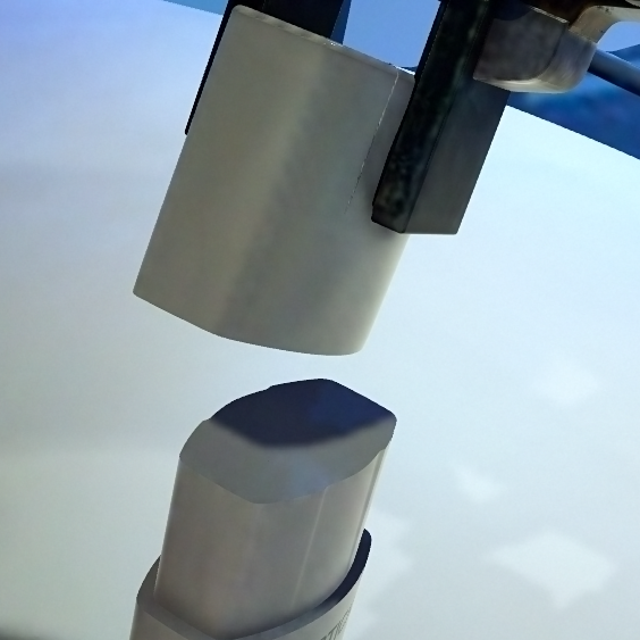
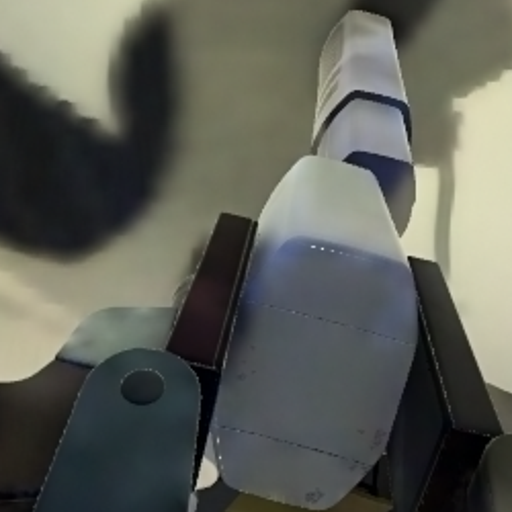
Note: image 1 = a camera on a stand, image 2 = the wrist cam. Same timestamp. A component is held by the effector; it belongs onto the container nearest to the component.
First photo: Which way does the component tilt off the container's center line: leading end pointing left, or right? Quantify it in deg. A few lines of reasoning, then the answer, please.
Leading end at (258, 319)
30 mm back along its center line: (325, 143)
If it were straight, that would be at (297, 146)
The difference has a component of 26.1 px right
At about 6.69 px/mm, that's 26.1 / 6.69 = 3.9 mm
Its rear end leans asin(3.9 / 30) = 7° that way, so its leading end points left
Answer: left, 7°
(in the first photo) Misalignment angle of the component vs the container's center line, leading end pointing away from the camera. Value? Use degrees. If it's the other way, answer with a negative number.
-18
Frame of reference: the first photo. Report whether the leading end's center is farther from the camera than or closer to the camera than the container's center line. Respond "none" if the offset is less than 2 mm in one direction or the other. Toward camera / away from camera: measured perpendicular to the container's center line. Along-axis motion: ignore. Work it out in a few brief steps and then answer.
The first photo: leading end at (258, 319), container at (296, 435)
The second photo: leading end at (314, 250), container at (360, 216)
Let g be the gap along the axis, d the offset away from the first photo's camera, and s the offset to the right in the first photo
s ≈ -10.1 mm
In the first photo it looks 16.5 mm out along the axis: 0.84 g + 0.54 d + 0.01 s = 16.5
In the second photo it looks 7.8 mm out along the axis: 0.66 g - 0.73 d - 0.16 s = 7.8
Solving: g = 15.9 mm, d = 5.9 mm
Answer: farther
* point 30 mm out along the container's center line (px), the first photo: (337, 272)
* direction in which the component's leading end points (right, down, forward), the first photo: [-0.38, 0.92, 0.10]
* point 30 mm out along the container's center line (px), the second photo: (364, 311)
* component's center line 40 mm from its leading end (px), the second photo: (311, 365)
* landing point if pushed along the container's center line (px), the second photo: (317, 206)
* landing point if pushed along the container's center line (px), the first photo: (239, 402)
